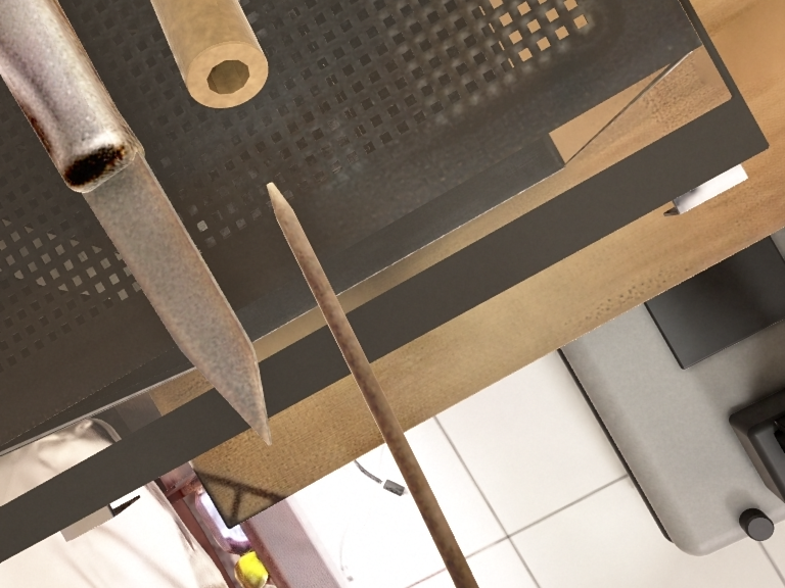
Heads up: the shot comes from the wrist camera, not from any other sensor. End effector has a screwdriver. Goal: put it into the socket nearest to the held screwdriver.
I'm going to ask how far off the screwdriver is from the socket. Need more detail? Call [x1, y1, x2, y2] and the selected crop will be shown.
[100, 40, 410, 350]
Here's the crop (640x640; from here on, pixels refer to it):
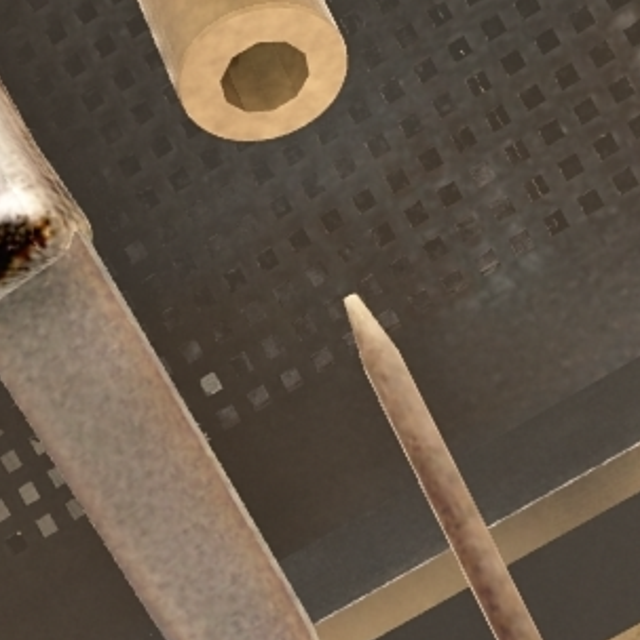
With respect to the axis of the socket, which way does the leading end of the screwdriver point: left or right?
left
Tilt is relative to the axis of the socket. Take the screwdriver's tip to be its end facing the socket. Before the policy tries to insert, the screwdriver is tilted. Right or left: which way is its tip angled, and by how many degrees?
Left, 2 degrees
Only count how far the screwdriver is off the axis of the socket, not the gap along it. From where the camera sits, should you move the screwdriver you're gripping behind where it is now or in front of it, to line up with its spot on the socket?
In front
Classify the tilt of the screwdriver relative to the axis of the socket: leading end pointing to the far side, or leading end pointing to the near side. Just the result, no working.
near side
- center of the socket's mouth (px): [265, 77]
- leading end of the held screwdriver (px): [350, 298]
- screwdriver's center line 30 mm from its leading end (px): [468, 539]
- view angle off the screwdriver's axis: 64 deg
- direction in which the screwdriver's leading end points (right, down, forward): [-0.45, -0.87, 0.21]
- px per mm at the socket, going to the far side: 6.8
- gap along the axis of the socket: 25.6 mm
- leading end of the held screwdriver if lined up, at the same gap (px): [344, 253]
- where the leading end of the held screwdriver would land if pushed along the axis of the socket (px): [274, 128]
